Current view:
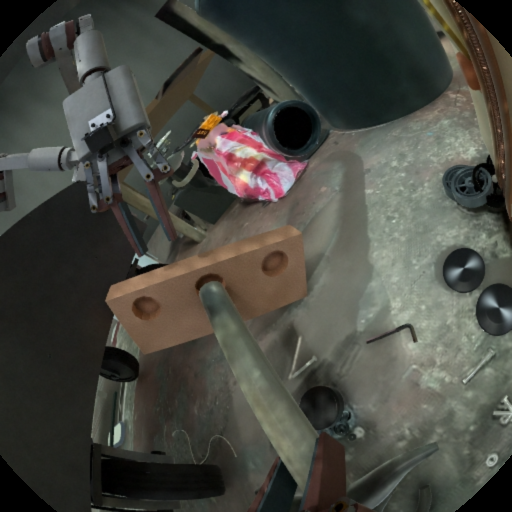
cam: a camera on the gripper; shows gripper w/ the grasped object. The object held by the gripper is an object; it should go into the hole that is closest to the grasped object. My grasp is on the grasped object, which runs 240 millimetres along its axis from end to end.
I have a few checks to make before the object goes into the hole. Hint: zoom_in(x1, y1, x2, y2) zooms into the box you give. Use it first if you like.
zoom_in(150, 240, 280, 370)
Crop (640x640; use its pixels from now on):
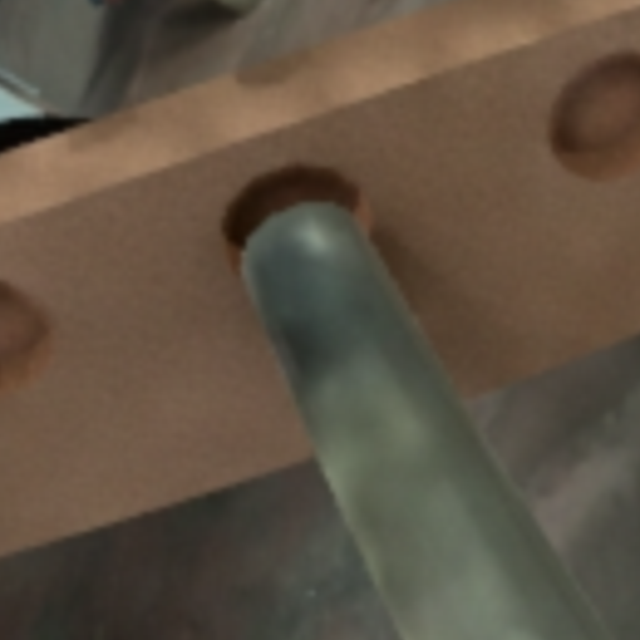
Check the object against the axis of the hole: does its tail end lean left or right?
right
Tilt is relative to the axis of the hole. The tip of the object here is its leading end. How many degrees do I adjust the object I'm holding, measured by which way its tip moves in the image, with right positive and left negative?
5°
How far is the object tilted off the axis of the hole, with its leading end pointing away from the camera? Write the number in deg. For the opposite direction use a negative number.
-11
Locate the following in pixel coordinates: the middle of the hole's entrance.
(296, 231)
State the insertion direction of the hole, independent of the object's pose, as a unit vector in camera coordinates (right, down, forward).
[-0.33, -0.42, 0.85]
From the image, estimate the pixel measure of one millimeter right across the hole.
4.6
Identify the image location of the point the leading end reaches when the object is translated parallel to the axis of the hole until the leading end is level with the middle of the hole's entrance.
(296, 232)
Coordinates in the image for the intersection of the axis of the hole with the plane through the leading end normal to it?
(301, 247)
